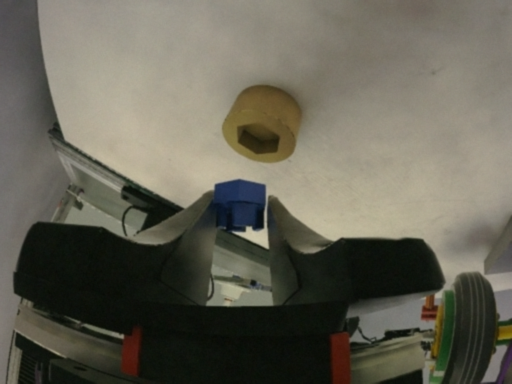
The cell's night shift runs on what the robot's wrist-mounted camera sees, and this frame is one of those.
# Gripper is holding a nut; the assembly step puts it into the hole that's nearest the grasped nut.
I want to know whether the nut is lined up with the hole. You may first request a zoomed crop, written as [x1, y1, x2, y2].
[150, 100, 330, 280]
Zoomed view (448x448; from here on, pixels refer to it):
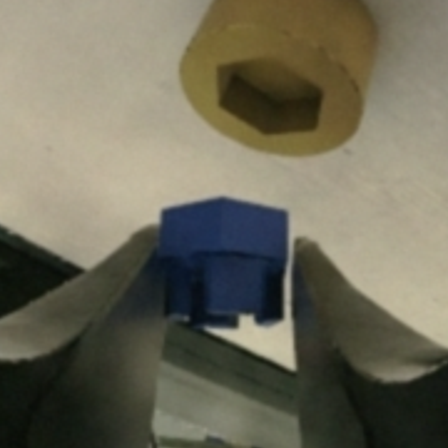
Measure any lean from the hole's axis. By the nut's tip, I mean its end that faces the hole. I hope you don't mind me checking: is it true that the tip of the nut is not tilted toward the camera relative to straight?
No
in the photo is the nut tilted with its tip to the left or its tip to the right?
left
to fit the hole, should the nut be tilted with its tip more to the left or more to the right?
right
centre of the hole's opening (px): [268, 98]
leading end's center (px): [225, 221]
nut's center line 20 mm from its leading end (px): [223, 303]
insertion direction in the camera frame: [0.27, -0.84, 0.46]
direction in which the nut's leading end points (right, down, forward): [0.01, -0.95, 0.31]
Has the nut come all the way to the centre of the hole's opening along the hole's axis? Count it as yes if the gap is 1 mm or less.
no
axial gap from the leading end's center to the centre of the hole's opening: 42 mm
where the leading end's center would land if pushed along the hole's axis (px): [272, 94]
